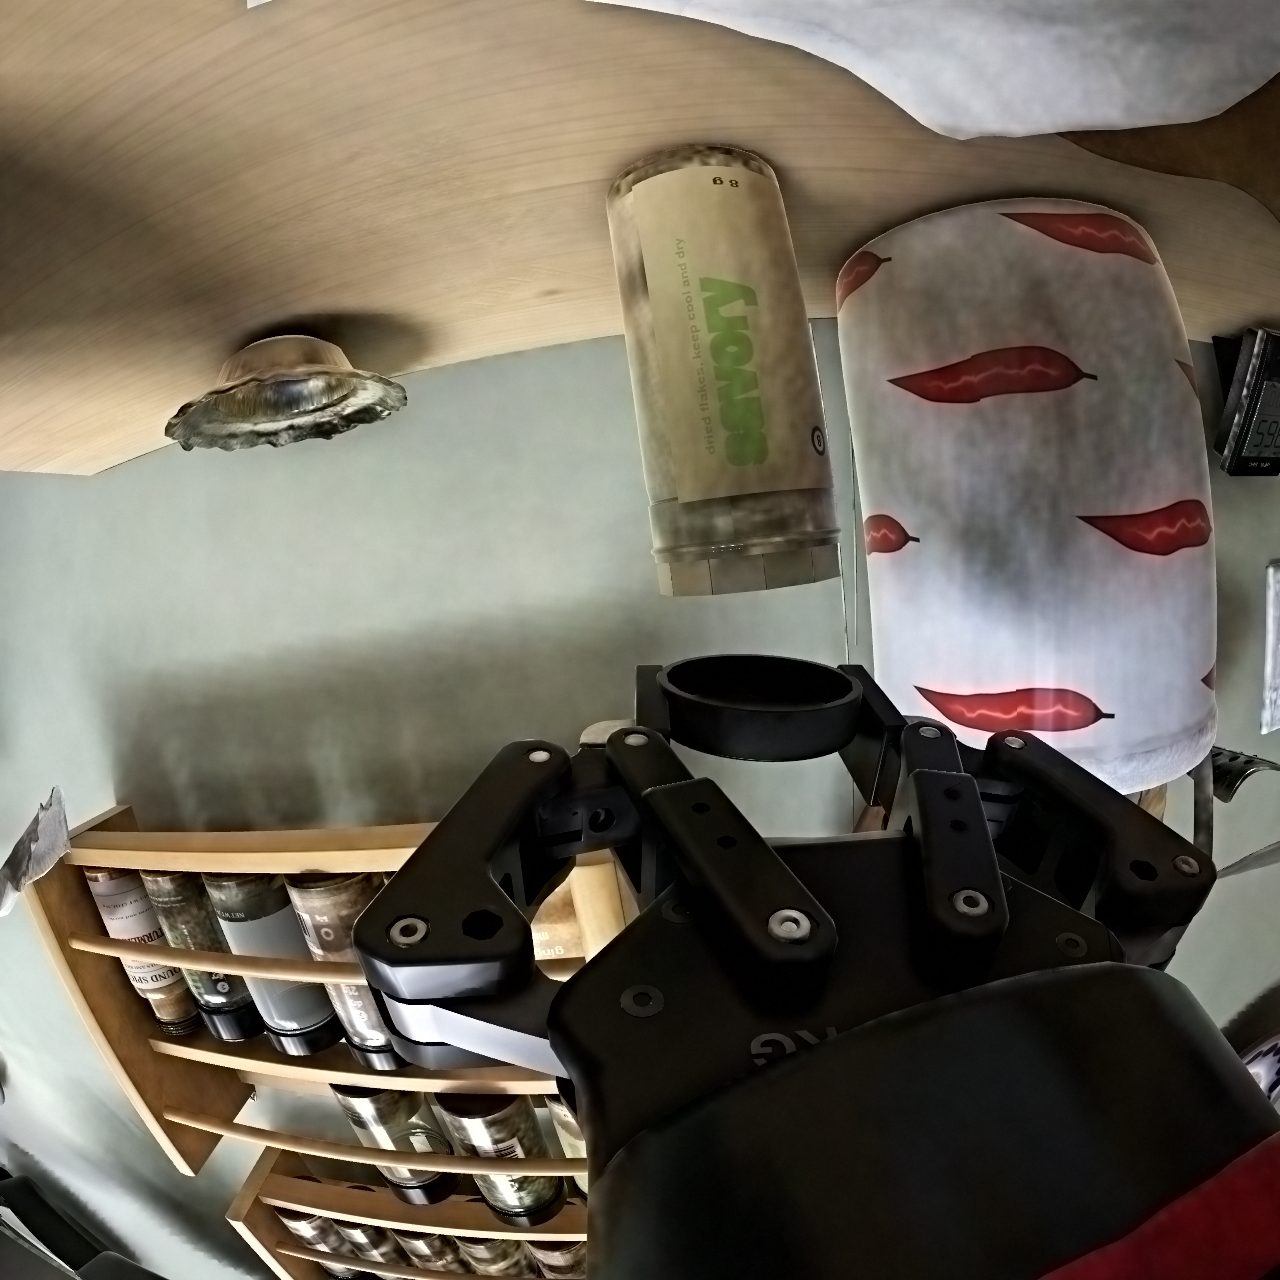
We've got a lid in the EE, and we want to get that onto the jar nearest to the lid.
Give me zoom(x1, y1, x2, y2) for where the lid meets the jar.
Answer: zoom(580, 450, 980, 850)
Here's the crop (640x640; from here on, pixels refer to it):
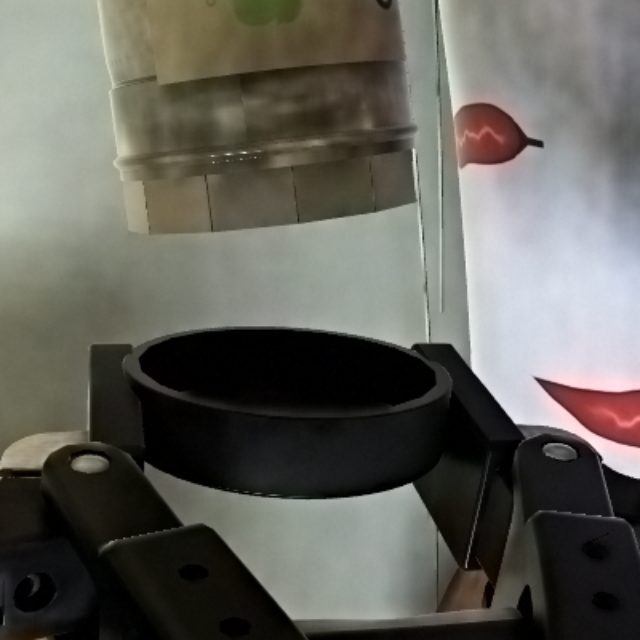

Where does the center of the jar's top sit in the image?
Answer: x=274, y=212

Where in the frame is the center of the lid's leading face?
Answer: x=288, y=365

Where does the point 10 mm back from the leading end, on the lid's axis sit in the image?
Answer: x=283, y=427

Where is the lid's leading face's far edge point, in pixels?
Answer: x=285, y=326

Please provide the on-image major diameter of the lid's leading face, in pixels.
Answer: 328 px

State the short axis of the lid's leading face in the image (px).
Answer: 91 px

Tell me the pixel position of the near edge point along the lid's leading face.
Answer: x=291, y=417

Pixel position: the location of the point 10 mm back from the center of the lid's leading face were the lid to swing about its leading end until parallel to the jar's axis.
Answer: x=293, y=428

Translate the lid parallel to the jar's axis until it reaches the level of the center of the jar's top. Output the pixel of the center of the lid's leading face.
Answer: x=271, y=214

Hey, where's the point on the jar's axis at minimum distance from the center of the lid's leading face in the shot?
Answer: x=290, y=361

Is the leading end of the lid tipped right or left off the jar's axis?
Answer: right

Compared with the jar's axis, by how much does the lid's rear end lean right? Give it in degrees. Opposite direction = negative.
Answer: -9

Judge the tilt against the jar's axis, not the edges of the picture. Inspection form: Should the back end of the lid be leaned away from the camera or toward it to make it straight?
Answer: The back end should be leaned 3° toward the camera.

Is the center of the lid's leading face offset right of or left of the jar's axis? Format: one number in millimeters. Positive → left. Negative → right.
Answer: 0

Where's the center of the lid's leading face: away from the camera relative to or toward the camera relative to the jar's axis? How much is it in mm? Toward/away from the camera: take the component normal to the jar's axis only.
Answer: Can't tell exactly from this view: probably between 5 mm toward and 8 mm away. A closer look or another angle would help.
